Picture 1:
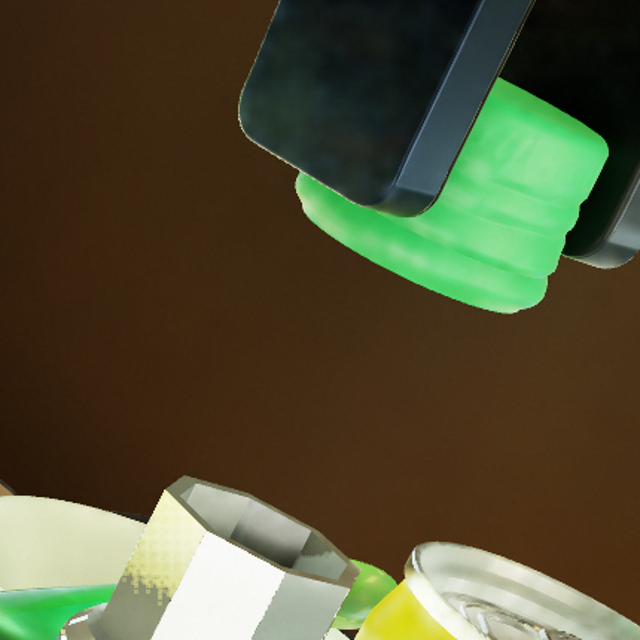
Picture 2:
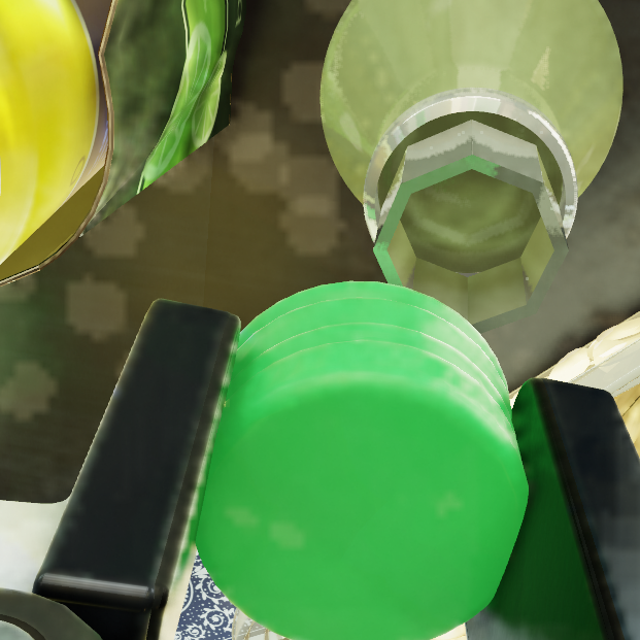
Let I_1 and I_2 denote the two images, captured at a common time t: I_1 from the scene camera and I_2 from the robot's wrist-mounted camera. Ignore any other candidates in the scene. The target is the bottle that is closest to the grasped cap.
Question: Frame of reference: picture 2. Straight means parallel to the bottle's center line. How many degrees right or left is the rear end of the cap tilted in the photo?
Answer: 5° right.
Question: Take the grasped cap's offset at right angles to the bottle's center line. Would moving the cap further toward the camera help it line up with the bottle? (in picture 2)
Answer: Yes
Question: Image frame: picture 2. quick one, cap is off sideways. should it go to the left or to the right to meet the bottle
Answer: to the right
